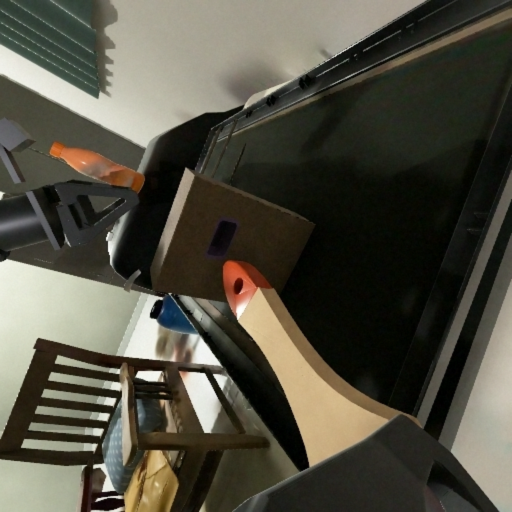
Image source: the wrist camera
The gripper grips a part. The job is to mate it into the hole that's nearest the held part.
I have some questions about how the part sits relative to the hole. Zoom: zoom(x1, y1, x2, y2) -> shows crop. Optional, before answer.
zoom(140, 140, 340, 340)
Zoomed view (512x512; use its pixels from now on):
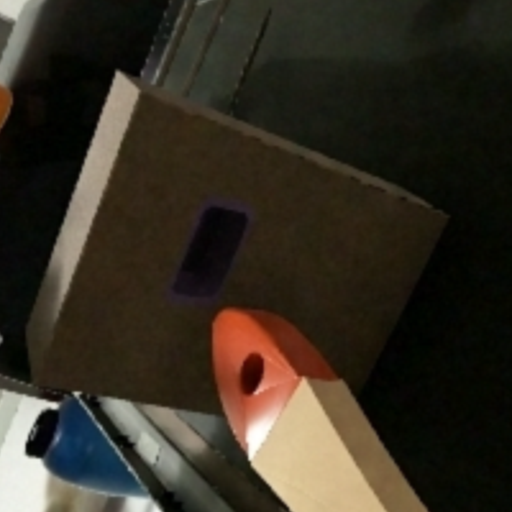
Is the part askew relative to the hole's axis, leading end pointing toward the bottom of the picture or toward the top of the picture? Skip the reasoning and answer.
up
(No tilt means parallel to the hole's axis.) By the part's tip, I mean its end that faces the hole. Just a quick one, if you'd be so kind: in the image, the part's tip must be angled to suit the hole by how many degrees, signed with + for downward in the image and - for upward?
+9°
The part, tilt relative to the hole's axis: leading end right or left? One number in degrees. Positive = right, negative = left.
-3
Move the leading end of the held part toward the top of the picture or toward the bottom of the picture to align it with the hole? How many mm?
up, 7.4 mm
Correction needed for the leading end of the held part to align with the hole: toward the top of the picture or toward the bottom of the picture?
up
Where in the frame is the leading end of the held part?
[229, 317]
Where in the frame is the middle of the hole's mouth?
[211, 254]
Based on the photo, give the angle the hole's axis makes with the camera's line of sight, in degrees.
27°
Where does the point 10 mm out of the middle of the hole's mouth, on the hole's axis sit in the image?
[223, 270]
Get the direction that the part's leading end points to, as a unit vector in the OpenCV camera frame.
[-0.42, -0.54, 0.73]
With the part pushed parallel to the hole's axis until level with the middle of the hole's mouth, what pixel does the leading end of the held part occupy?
[206, 282]
